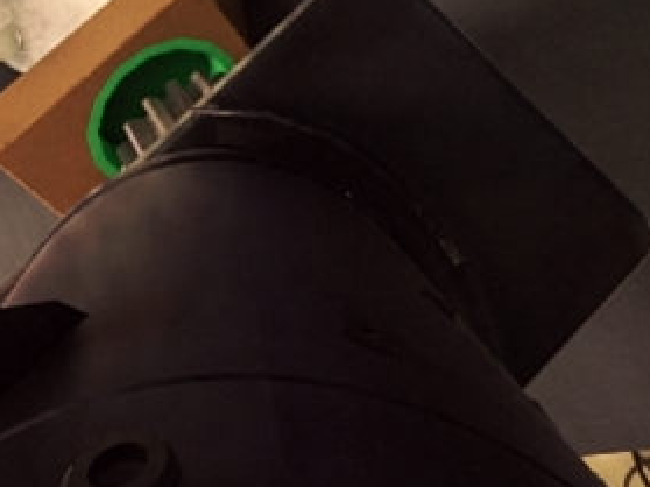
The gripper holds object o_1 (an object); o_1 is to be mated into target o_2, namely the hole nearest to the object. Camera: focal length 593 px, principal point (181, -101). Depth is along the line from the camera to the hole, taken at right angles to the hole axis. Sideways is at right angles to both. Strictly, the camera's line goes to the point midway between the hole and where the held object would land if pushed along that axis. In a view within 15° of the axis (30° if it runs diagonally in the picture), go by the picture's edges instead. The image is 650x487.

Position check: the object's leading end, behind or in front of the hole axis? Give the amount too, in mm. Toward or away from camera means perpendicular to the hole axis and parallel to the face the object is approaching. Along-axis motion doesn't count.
1.8 mm behind
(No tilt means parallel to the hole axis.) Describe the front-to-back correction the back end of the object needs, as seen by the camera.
Leaning toward the camera
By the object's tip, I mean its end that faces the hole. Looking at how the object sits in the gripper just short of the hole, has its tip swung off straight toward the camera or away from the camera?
Its tip has swung 8° toward the camera.
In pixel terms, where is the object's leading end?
(184, 129)
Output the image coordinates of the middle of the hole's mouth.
(168, 115)
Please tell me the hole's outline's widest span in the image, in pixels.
149
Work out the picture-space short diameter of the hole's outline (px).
111
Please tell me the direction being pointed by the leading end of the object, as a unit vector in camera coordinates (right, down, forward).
[-0.44, -0.38, 0.81]
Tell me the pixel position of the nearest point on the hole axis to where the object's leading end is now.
(178, 128)
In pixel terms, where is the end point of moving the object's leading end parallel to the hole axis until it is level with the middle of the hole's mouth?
(175, 115)
